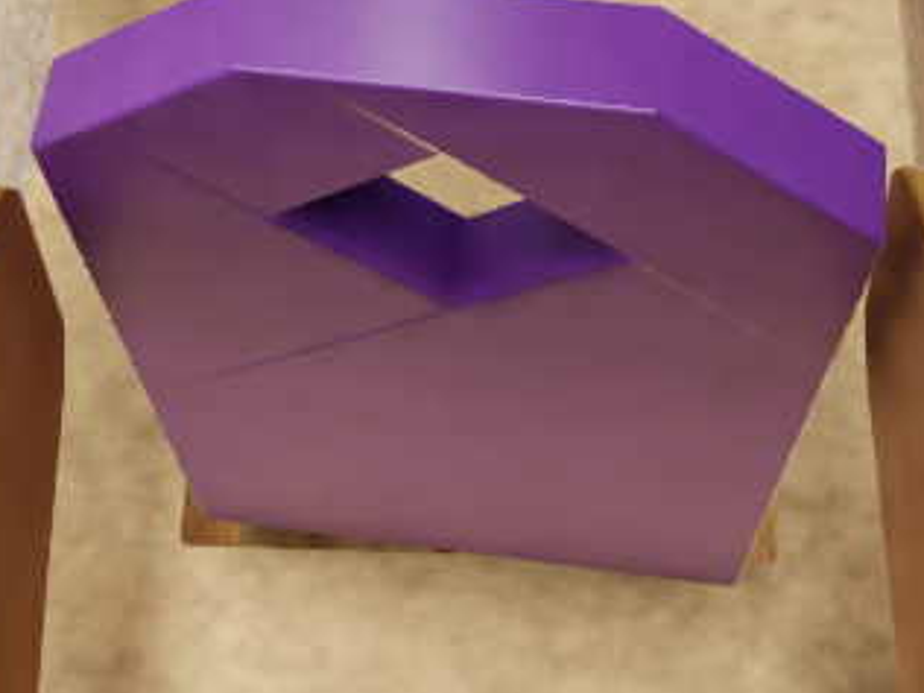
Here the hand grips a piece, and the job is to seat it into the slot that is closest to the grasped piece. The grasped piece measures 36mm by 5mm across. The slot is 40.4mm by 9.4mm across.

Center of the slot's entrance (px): (477, 485)
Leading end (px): (469, 516)
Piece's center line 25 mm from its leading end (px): (464, 386)
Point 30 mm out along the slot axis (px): (467, 328)
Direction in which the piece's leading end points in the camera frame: [0.03, 0.52, 0.85]
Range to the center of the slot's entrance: 13.0 cm
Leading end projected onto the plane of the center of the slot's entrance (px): (470, 522)
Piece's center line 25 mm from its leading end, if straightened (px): (460, 395)
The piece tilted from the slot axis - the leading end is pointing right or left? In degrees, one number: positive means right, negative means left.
-1
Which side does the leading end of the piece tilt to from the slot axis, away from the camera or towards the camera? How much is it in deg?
1° towards
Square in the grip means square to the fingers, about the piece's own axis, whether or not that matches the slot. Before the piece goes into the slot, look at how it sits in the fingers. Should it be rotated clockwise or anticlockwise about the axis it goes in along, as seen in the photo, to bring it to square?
It should be rotated anticlockwise.
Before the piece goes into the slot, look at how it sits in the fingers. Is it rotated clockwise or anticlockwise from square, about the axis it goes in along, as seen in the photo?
It's rotated clockwise from square.
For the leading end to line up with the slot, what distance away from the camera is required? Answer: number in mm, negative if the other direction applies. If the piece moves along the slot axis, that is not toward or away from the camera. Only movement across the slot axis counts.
2.5
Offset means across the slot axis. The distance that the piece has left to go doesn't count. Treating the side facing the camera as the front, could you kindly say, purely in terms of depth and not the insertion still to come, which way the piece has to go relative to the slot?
Toward the back
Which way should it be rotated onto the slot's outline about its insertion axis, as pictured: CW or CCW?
CCW
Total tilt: 1°
